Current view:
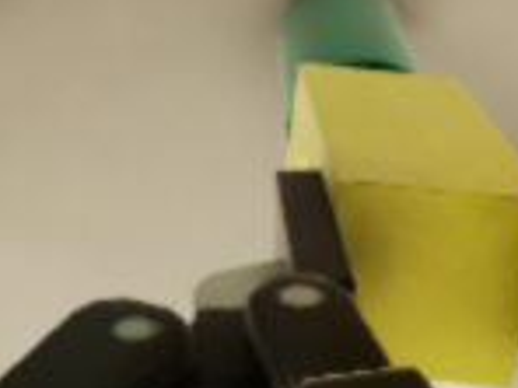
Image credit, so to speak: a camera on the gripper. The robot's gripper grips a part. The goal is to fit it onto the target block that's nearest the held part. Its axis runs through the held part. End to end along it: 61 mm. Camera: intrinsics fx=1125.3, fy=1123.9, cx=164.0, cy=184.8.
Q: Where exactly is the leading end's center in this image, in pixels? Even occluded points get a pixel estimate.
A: (366, 144)

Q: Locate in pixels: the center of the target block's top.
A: (362, 131)

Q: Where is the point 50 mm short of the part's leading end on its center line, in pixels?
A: (413, 256)

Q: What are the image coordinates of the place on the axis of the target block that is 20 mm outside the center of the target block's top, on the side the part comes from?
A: (375, 176)

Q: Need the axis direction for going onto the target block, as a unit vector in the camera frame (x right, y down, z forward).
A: [0.05, -0.43, 0.90]

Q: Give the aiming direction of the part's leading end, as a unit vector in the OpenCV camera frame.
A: [0.03, -0.36, 0.93]

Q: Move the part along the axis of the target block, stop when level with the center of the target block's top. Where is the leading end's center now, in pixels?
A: (364, 139)

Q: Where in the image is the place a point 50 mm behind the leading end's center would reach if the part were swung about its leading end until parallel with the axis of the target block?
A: (403, 280)

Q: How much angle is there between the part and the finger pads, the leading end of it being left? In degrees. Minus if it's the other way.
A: -1

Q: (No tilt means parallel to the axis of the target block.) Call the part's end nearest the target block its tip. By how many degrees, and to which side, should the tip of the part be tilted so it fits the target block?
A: 3° to the right

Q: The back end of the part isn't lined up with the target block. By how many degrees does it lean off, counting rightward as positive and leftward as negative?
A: +3°

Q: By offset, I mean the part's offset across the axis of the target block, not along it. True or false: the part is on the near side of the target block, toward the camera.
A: False

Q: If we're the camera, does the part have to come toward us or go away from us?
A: toward us

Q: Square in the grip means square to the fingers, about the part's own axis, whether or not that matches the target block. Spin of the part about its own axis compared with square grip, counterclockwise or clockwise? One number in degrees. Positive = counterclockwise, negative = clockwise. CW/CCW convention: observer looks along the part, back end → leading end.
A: -7

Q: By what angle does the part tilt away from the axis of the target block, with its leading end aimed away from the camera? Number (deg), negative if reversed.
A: 4
